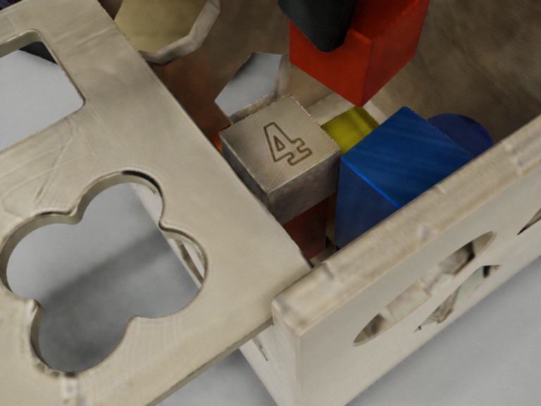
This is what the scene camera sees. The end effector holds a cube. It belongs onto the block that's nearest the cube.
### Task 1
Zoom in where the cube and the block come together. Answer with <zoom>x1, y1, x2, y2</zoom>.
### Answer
<zoom>170, 0, 450, 280</zoom>
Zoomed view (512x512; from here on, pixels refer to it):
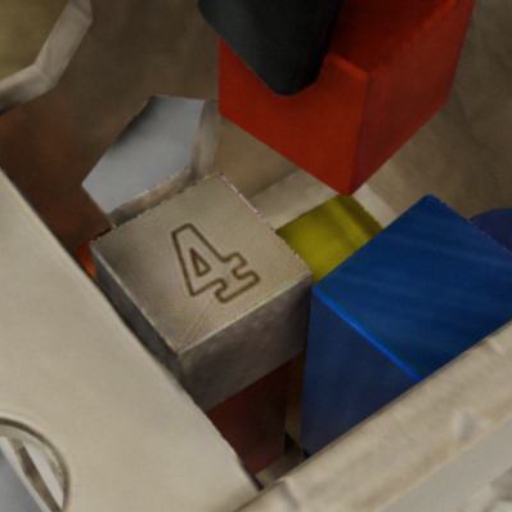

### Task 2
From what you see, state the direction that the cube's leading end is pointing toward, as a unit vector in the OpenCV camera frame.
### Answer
[0.03, 0.47, 0.88]

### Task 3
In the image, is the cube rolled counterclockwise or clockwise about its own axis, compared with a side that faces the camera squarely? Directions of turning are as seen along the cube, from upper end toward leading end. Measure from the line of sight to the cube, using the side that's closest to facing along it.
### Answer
Clockwise

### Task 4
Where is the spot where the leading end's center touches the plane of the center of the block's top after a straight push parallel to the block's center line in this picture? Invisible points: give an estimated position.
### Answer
(316, 261)

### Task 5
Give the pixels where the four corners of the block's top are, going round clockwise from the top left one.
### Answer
(241, 246), (346, 185), (431, 271), (322, 338)

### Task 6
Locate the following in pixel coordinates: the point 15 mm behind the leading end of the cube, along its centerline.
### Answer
(342, 41)

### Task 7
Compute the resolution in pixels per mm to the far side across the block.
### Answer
3.9

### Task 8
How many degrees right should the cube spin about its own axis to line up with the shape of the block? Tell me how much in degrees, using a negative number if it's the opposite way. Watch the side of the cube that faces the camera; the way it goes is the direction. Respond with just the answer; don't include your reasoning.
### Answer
-14

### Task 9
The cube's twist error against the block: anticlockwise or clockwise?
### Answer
The twist error is anticlockwise.

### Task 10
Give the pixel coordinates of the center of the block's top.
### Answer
(334, 258)

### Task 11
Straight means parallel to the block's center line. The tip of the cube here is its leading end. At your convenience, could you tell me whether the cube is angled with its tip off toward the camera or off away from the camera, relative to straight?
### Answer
Away

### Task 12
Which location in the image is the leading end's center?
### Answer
(332, 107)

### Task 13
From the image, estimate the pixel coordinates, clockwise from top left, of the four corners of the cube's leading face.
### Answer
(215, 114), (319, 23), (450, 101), (347, 202)

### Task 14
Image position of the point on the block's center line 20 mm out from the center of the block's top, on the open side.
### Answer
(342, 196)

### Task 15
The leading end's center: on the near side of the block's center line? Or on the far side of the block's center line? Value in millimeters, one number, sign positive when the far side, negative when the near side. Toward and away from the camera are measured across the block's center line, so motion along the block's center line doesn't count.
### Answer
-1.3

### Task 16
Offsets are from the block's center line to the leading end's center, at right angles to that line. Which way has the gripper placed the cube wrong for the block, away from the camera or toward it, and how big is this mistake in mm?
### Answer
Toward the camera, 1.3 mm.

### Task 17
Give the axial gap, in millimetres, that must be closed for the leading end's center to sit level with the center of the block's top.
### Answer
44.5 mm

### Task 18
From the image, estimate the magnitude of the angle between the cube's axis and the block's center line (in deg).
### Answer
2
